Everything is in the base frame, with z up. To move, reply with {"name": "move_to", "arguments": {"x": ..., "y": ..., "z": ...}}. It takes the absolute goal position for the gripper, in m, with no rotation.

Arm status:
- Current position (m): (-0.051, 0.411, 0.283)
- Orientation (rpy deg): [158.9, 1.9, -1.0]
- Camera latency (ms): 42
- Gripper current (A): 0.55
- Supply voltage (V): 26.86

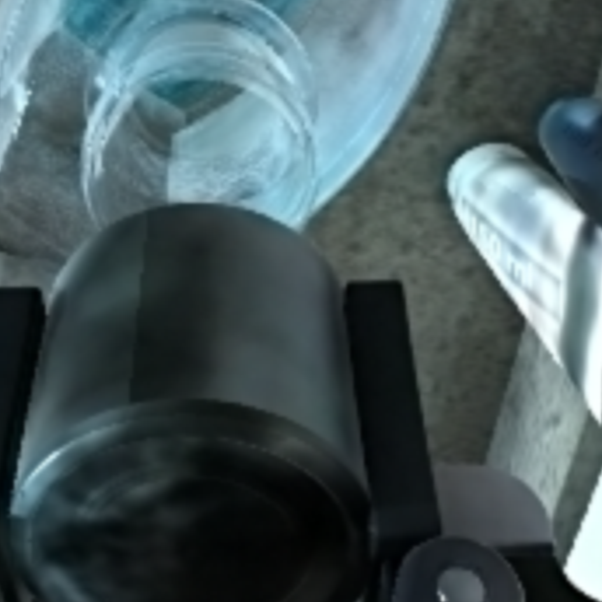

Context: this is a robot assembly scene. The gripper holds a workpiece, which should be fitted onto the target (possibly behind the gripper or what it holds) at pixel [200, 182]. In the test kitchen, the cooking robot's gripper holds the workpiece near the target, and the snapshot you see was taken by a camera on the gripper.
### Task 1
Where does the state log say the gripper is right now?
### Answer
(-0.051, 0.411, 0.283)
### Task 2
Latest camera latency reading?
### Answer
42 ms
